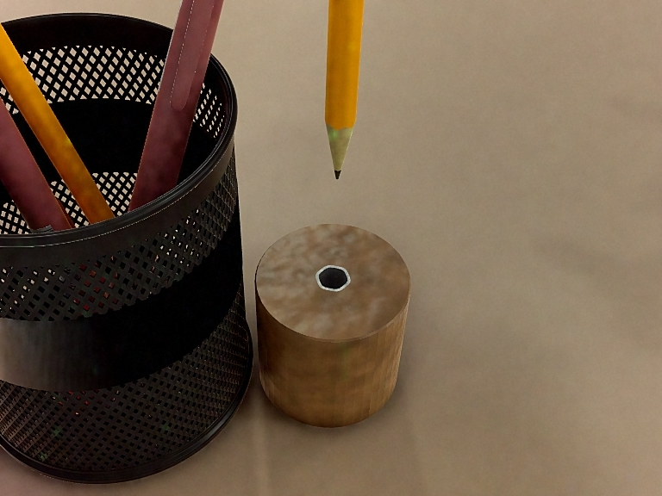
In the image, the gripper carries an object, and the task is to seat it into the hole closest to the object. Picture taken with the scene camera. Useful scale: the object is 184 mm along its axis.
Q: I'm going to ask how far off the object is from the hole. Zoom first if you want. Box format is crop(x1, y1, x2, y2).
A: crop(170, 40, 450, 320)
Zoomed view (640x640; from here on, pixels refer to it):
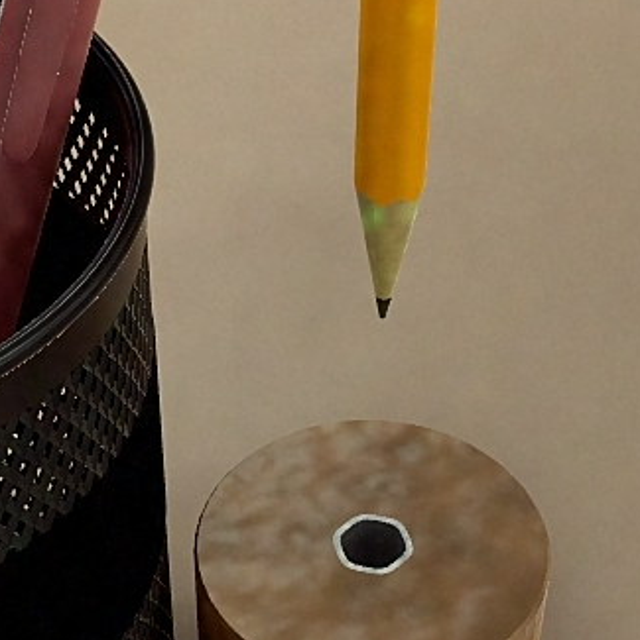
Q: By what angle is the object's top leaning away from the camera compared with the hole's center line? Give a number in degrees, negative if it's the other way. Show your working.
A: If it were straight, the object would be seen about 48° from end-on
It's seen about 49° from end-on
Its top leans 49 - 48 = 1° farther from the camera, so its lower end points closer to the camera
So: 1
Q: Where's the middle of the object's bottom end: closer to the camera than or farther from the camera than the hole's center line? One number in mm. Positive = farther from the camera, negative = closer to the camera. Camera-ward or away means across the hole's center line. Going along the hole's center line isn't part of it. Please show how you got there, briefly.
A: Lower end at [382, 317], hole at [372, 543]
Gap along the axis ≈ 33.1 mm
Pushed straight in, it lands at [372, 517]
Its miss has a component of 25.7 px farther from the camera
Scale that way ≈ 6.13 px/mm
Offset = 25.7 / 6.13 = 4.2 mm
So: 4.2
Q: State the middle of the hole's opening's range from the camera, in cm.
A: 23.1 cm
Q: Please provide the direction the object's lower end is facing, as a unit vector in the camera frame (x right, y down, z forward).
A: [-0.03, 0.70, 0.71]
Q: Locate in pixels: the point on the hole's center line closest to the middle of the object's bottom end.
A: [383, 343]
